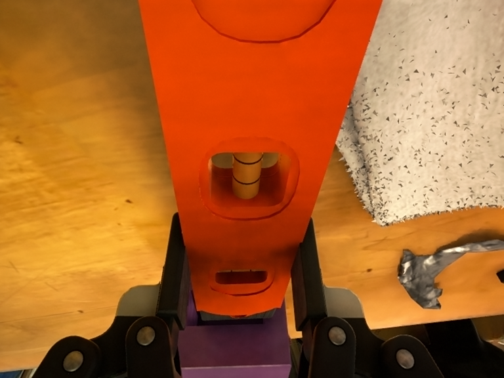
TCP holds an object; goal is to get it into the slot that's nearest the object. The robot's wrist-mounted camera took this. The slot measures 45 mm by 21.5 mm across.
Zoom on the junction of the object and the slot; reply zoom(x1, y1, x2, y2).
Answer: zoom(110, 88, 400, 378)
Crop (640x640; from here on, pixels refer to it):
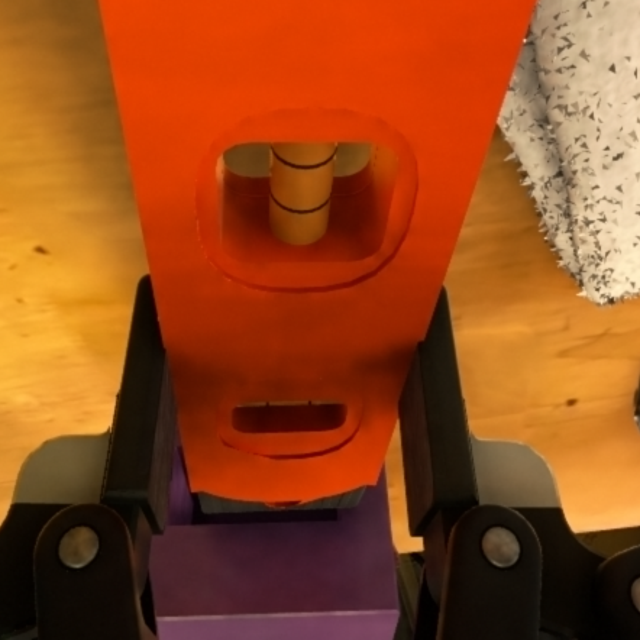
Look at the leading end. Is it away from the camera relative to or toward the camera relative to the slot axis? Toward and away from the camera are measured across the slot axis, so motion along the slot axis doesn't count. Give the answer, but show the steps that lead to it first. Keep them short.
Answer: Leading end at (280, 495), slot at (256, 482)
Gap along the axis ≈ 1.5 mm
Pushed straight in, it lands at (280, 497)
Its miss has a component of 19.1 px toward the camera
Scale that way ≈ 3.71 px/mm
Offset = 19.1 / 3.71 = 5.1 mm
Final answer: Toward
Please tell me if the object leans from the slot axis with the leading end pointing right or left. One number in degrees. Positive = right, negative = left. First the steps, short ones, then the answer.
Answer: Leading end at (280, 495)
50 mm back along its center line: (285, 407)
If it were straight, that would be at (270, 396)
The difference has a component of 13.5 px right
At about 4.82 px/mm, that's 13.5 / 4.82 = 2.8 mm
Its back end leans asin(2.8 / 50) = 3° that way, so its leading end points left
Final answer: -3
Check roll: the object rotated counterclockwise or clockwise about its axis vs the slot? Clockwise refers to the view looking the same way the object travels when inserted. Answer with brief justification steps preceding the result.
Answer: Across its leading end, its midline runs from (202, 498) to (355, 492)
Matched to the slot, that would run from (203, 495) to (355, 494)
So it's rolled about 2° counterclockwise
Final answer: Counterclockwise
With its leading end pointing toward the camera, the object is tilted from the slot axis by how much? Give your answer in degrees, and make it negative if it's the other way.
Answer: -3
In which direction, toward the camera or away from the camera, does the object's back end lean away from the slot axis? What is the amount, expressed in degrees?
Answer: 3° toward
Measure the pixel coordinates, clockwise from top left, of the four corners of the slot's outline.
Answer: (175, 446), (339, 441), (343, 520), (166, 525)
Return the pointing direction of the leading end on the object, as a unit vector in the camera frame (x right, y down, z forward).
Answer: [-0.06, 0.65, 0.76]
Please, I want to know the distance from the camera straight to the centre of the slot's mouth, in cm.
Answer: 20.4 cm
